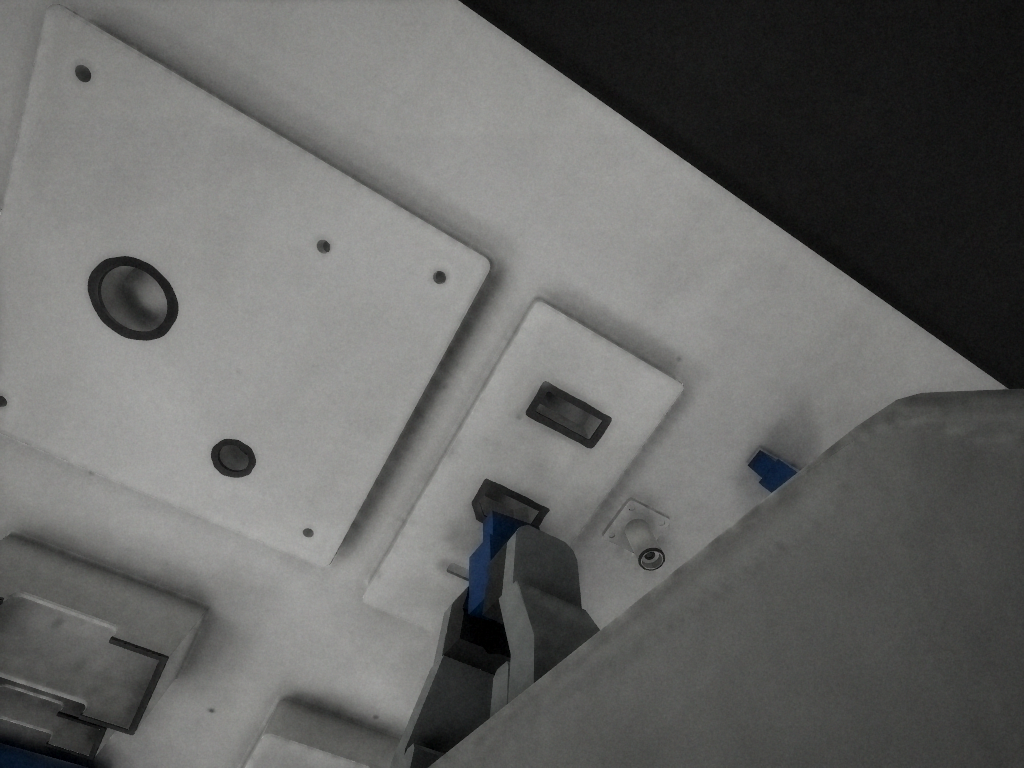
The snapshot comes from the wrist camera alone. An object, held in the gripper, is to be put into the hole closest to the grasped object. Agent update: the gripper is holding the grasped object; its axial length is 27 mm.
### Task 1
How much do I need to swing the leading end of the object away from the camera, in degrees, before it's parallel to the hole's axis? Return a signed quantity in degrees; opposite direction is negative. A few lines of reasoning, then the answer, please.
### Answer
If it were straight, the object would be seen about 36° from end-on
It's seen about 52° from end-on
Its tail end leans 52 - 36 = 16° further from the camera, so its leading end points nearer to the camera
Final answer: 16
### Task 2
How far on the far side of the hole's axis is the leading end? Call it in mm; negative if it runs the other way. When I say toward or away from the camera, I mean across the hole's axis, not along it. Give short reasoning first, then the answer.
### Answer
Leading end at [509, 526], hole at [507, 511]
Gap along the axis ≈ 3.9 mm
Pushed straight in, it lands at [509, 518]
Its miss has a component of 7.3 px further from the camera
Scale that way ≈ 2.72 px/mm
Offset = 7.3 / 2.72 = 2.7 mm
Final answer: 2.7
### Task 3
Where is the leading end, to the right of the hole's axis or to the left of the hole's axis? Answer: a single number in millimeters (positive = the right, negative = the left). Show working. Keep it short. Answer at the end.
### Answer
Leading end at [509, 526], hole at [507, 511]
Gap along the axis ≈ 3.9 mm
Pushed straight in, it lands at [509, 518]
Its miss has a component of 2.1 px to the right
Scale that way ≈ 3.16 px/mm
Offset = 2.1 / 3.16 = 0.7 mm
Final answer: 0.7
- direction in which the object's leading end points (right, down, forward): [-0.06, -0.55, 0.83]
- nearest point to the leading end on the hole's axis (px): [507, 518]
